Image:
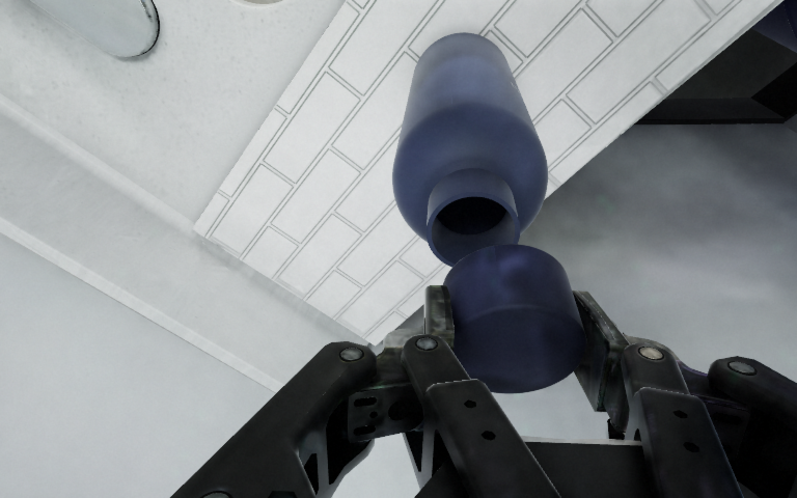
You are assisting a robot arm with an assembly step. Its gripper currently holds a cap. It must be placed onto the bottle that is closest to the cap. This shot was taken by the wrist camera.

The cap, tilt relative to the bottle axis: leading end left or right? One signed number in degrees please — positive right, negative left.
-1
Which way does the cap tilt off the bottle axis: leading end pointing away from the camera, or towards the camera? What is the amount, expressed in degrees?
7° towards
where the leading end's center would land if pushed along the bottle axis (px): (496, 241)
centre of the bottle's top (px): (472, 233)
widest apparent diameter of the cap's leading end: 127 px
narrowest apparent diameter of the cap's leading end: 88 px
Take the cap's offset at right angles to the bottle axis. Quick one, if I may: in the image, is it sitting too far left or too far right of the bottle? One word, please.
right
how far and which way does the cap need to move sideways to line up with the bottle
8.8 mm left
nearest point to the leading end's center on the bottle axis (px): (476, 281)
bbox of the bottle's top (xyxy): [426, 192, 520, 270]
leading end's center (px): (503, 290)
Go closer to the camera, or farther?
Closer.
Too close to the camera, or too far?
Too far.
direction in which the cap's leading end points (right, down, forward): [0.04, -0.65, 0.76]
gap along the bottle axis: 31.2 mm
